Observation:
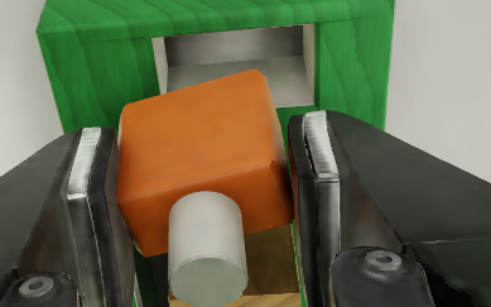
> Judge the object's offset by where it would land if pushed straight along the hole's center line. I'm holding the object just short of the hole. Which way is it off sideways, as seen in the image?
Left.
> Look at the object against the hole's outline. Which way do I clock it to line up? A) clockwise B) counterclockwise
A
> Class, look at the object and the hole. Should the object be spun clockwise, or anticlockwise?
clockwise
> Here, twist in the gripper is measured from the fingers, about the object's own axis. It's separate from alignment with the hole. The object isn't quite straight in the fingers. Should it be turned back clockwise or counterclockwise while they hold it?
It should be turned back clockwise, 13 degrees.
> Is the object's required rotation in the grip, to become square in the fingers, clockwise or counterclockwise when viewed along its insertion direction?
Clockwise
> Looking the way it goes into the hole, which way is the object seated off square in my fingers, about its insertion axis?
Counterclockwise
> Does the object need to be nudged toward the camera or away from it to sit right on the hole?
Toward it
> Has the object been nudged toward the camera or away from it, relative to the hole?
Away from it
